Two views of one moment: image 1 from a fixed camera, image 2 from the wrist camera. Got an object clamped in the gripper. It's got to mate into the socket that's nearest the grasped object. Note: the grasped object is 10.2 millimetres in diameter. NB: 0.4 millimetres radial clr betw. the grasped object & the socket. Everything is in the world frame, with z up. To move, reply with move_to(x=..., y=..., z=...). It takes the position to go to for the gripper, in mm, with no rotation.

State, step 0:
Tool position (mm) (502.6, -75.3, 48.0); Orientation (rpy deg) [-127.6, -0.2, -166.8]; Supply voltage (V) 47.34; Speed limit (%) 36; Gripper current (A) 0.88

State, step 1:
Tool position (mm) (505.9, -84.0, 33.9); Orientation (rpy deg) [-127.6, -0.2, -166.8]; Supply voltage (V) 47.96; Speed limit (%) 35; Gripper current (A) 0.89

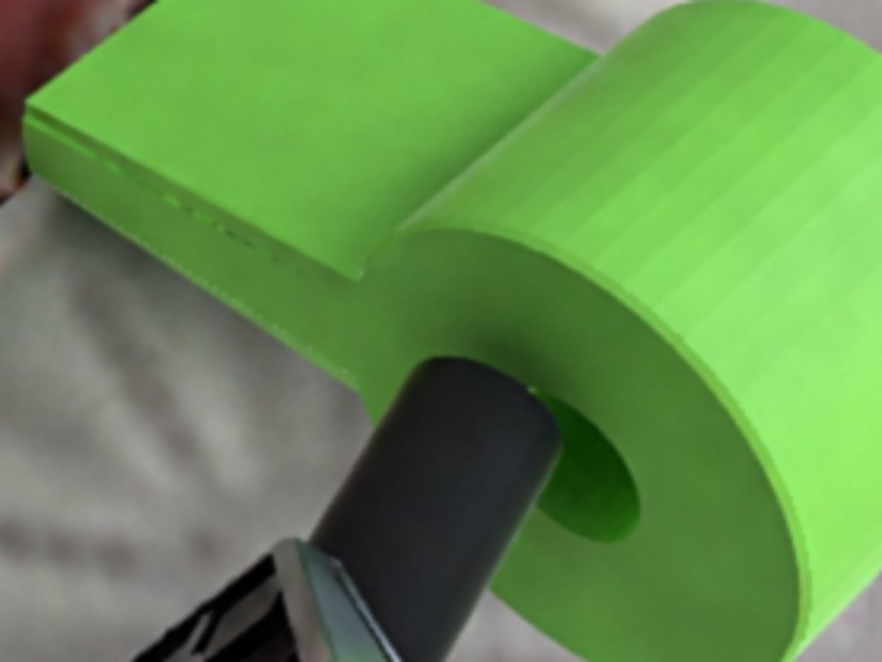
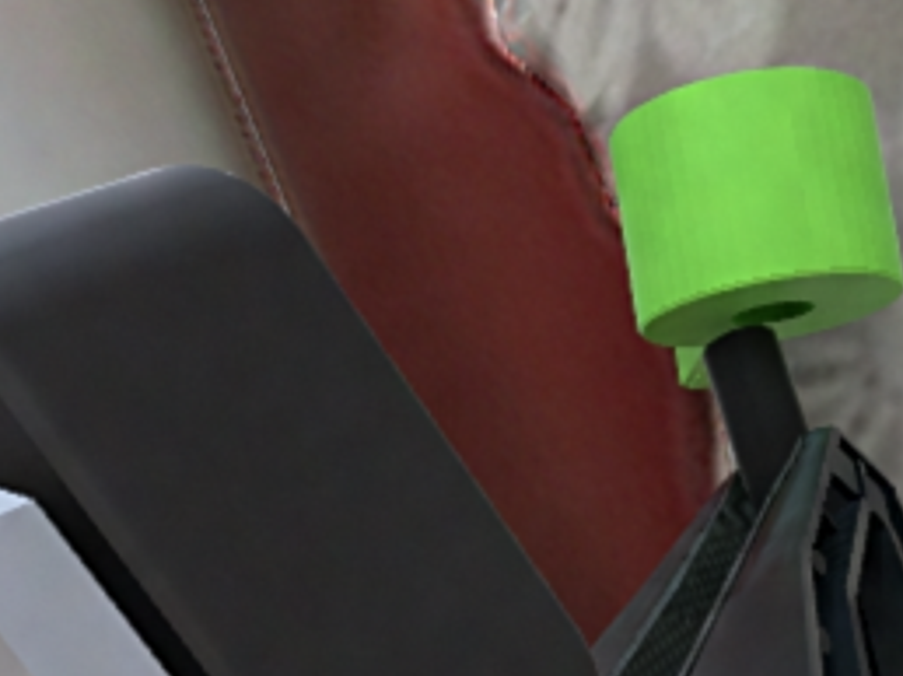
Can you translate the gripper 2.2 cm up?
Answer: move_to(x=505.9, y=-84.0, z=55.9)
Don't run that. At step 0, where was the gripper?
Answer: (502.6, -75.3, 48.0)
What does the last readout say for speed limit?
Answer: 35%
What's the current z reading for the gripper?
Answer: 33.9 mm
